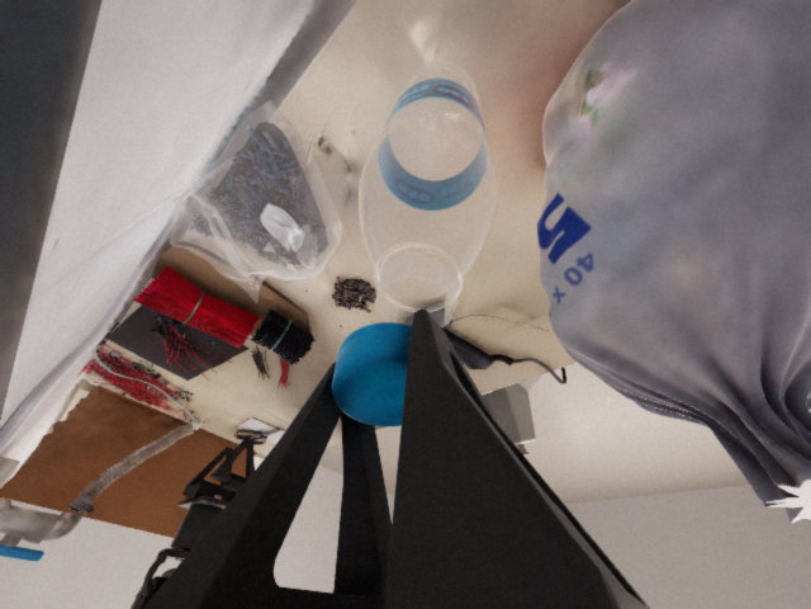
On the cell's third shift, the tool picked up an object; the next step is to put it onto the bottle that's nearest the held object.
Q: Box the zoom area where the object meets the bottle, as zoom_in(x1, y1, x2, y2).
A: zoom_in(300, 250, 540, 490)
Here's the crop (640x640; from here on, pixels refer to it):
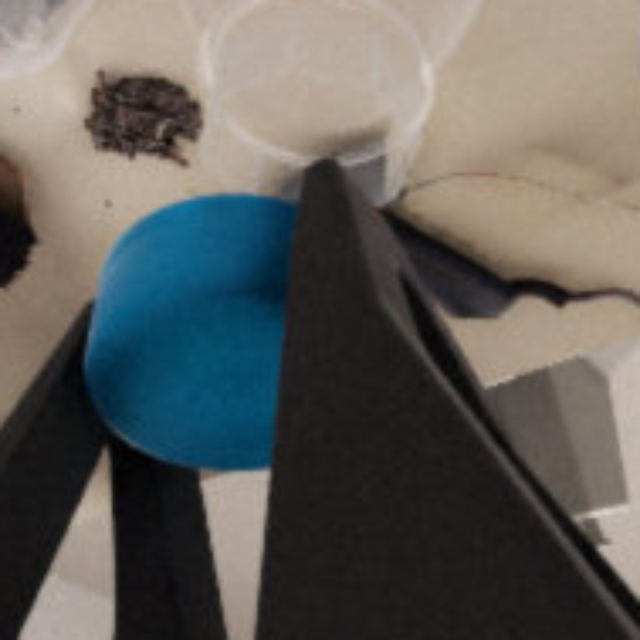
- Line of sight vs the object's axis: 47 deg
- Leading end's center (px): [236, 294]
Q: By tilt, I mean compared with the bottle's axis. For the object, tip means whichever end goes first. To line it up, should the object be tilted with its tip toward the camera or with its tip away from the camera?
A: Tilt it 9° with its tip toward the camera.
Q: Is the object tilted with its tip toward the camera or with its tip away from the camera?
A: It's tilted 9° with its tip away from the camera.
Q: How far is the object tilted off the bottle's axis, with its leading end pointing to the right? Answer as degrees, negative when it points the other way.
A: -6
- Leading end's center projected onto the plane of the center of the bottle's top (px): [250, 214]
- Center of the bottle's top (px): [306, 151]
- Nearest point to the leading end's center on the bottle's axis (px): [296, 233]
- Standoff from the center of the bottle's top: 13 mm
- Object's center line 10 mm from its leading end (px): [233, 360]
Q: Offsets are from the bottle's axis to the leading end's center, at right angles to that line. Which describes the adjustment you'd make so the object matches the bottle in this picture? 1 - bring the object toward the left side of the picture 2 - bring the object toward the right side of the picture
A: 2
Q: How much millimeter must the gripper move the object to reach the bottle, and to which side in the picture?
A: 6 mm to the right
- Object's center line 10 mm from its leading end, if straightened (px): [224, 368]
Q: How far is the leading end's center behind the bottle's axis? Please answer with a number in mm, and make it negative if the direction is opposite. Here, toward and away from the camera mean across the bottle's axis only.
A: 13
